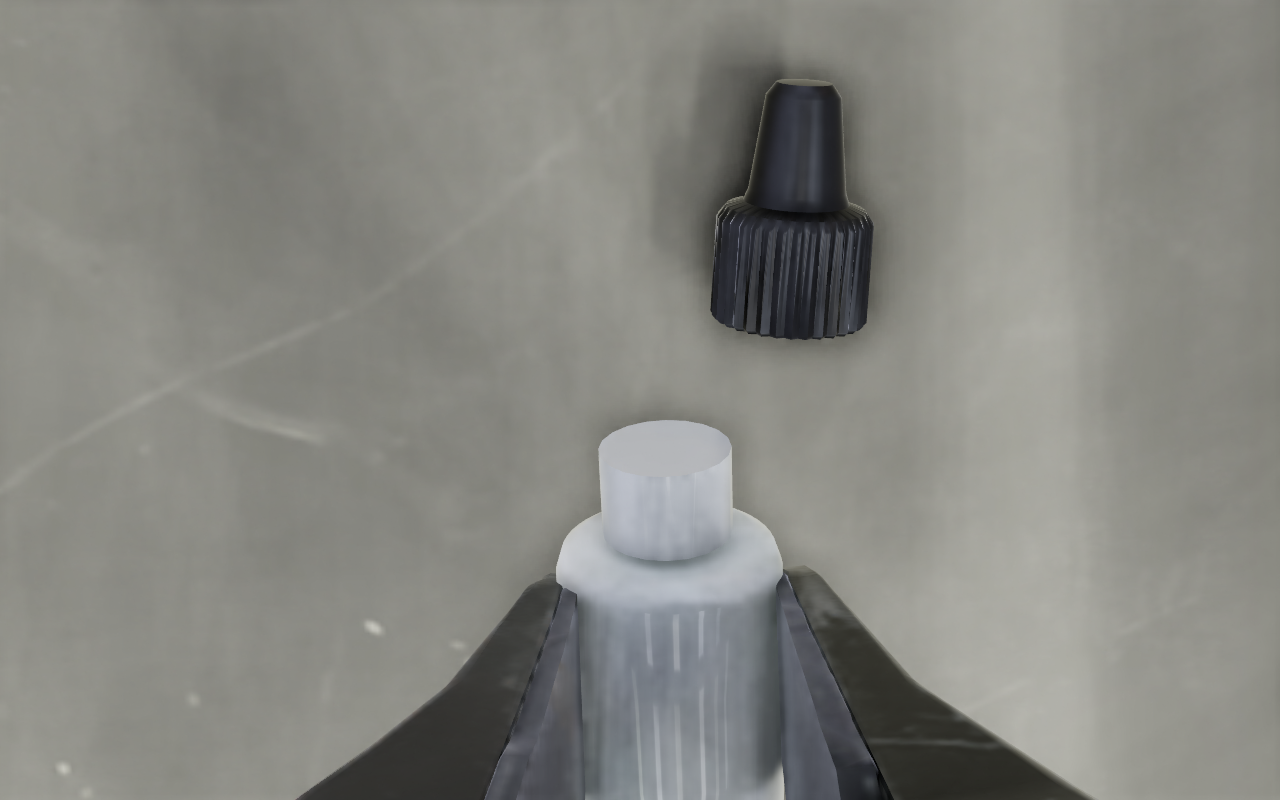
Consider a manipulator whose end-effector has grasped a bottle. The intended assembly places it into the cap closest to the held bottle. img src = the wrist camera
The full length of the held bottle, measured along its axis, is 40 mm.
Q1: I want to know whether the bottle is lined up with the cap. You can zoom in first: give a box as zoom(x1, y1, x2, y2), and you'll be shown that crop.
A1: zoom(290, 30, 1060, 800)
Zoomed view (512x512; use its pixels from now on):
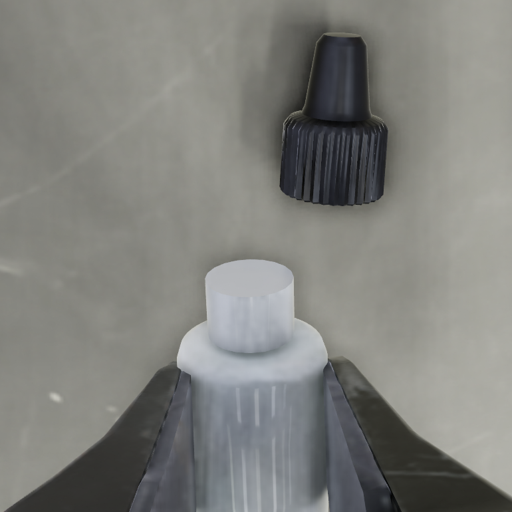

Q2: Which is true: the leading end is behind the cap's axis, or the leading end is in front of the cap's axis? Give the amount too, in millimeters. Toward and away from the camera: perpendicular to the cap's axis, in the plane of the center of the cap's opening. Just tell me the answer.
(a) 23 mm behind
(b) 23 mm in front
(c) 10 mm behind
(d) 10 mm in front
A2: b

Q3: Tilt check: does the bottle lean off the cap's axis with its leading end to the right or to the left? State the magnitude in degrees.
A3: 4 degrees left

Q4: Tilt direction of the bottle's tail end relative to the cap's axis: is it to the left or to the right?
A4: Right

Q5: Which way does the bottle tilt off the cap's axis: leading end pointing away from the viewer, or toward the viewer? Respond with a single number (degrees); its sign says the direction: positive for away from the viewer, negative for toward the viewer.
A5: -5
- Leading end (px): [249, 277]
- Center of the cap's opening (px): [331, 192]
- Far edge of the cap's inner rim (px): [330, 181]
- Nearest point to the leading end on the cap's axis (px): [328, 230]
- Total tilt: 6 degrees
